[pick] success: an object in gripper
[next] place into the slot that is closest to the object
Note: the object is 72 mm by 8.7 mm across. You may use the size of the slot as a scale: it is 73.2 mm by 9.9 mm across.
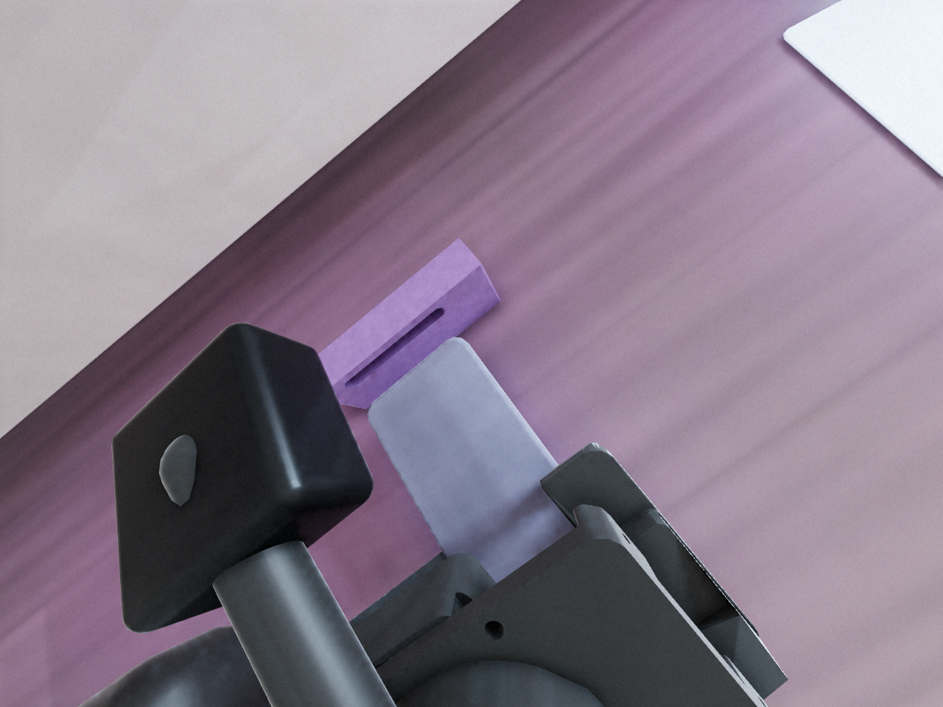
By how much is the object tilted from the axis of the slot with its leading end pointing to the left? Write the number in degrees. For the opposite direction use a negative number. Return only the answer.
0

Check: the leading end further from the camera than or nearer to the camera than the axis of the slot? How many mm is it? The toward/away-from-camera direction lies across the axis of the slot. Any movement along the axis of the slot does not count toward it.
0 mm

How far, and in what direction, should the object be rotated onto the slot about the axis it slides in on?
5 degrees clockwise

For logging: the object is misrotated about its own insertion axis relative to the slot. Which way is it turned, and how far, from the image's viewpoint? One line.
counterclockwise 5 degrees

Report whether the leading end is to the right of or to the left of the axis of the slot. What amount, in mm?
0 mm
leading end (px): (410, 372)
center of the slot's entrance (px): (394, 348)
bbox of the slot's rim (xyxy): [345, 307, 444, 387]
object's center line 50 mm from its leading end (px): (459, 447)
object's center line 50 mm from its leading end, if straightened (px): (458, 446)
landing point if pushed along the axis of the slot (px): (395, 348)
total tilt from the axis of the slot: 4°
